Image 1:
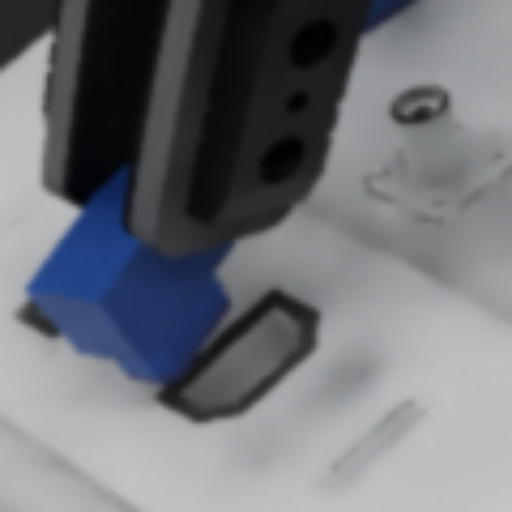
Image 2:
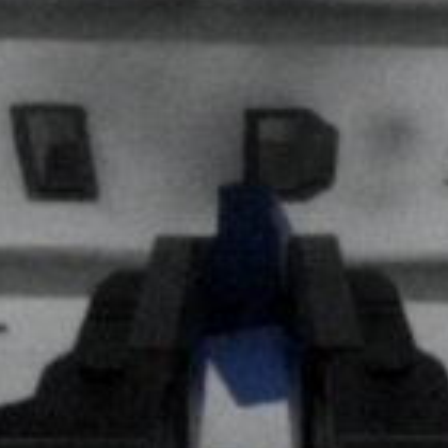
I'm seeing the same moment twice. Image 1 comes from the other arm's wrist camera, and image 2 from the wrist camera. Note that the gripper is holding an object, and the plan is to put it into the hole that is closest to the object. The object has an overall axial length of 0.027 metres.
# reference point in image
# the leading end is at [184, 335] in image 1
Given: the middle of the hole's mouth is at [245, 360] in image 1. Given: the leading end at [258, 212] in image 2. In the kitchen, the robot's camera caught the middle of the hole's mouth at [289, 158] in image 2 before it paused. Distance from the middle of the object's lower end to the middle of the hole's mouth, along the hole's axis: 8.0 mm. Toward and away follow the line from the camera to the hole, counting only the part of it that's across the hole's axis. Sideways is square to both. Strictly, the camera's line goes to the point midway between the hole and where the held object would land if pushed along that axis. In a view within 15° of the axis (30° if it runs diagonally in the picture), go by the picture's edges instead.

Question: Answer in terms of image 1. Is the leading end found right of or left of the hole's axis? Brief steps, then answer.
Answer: Leading end at [184, 335], hole at [245, 360]
Gap along the axis ≈ 8.0 mm
Pushed straight in, it lands at [204, 365]
Its miss has a component of 37.2 px left
Scale that way ≈ 7.41 px/mm
Offset = 37.2 / 7.41 = 5.0 mm
Final answer: Left
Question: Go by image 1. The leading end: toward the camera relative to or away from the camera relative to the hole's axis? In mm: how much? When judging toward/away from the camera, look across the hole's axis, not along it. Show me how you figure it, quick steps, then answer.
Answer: Image 1: leading end at [184, 335], hole at [245, 360]
Image 2: leading end at [258, 212], hole at [289, 158]
Let g be the gap along the axis, d the offset away from image 1's camera, and s the offset to the right in image 1
s ≈ -5.0 mm
In image 1 it looks 7.9 mm out along the axis: 0.67 g + 0.74 d + 0.01 s = 7.9
In image 2 it looks 8.4 mm out along the axis: 0.77 g - 0.22 d - 0.61 s = 8.4
Solving: g = 8.0 mm, d = 3.5 mm
Final answer: Away, 3.5 mm
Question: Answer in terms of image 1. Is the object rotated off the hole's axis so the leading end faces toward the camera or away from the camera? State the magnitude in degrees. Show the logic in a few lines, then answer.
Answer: If it were straight, the object would be seen about 44° from end-on
It's seen about 43° from end-on
Its back end leans 44 - 43 = 1° toward the camera, so its leading end points away from the camera
Final answer: Away, 1 degree
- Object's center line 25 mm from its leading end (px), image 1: [112, 237]
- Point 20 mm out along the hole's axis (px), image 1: [196, 280]
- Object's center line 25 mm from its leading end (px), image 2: [259, 358]
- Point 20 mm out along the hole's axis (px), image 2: [290, 263]
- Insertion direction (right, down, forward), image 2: [0.00, -0.69, 0.72]
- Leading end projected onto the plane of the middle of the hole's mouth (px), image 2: [259, 172]
